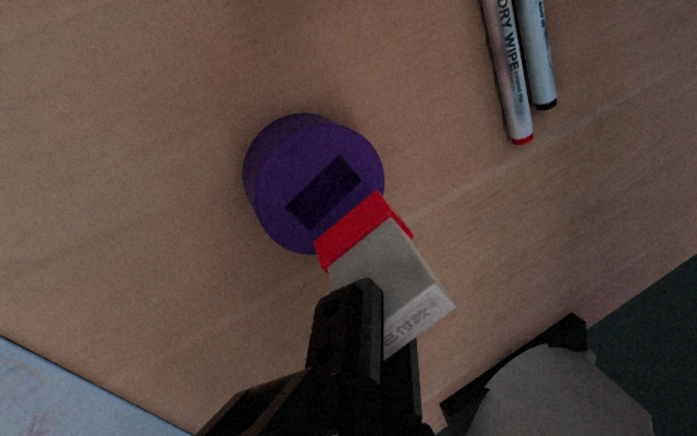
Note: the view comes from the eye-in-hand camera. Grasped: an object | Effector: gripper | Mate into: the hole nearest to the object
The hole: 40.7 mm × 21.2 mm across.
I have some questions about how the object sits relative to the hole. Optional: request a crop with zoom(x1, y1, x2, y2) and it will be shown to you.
zoom(240, 80, 520, 360)
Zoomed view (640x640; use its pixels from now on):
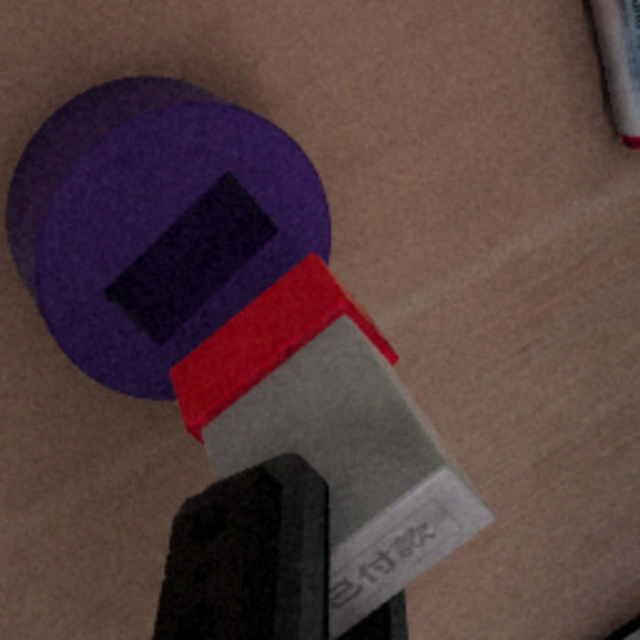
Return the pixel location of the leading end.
(266, 339)
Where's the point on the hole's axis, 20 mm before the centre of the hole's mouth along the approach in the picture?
(224, 290)
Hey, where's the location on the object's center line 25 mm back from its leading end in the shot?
(300, 407)
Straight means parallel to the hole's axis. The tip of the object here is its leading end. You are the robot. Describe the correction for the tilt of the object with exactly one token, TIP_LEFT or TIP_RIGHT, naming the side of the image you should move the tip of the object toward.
TIP_LEFT
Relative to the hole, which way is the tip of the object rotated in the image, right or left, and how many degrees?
Right, 10 degrees
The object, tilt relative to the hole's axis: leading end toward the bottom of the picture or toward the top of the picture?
up
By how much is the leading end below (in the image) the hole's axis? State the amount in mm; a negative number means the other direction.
3.4
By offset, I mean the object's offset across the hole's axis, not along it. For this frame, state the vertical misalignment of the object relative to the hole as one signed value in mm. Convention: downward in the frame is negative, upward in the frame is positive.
-3.4 mm
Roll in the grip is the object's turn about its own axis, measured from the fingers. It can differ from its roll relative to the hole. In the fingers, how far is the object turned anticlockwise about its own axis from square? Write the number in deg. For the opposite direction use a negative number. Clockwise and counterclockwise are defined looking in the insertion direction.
1
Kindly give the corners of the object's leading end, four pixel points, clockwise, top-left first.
(167, 370), (313, 249), (364, 308), (223, 422)
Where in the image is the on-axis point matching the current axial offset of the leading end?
(261, 324)
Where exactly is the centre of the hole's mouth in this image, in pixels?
(193, 260)
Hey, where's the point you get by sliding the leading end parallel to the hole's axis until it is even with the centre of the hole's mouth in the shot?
(198, 273)
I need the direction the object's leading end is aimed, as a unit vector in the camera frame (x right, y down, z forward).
[-0.22, -0.47, 0.85]
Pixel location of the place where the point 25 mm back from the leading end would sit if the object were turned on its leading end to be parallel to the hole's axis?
(323, 393)
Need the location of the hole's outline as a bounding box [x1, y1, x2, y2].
[101, 169, 279, 347]
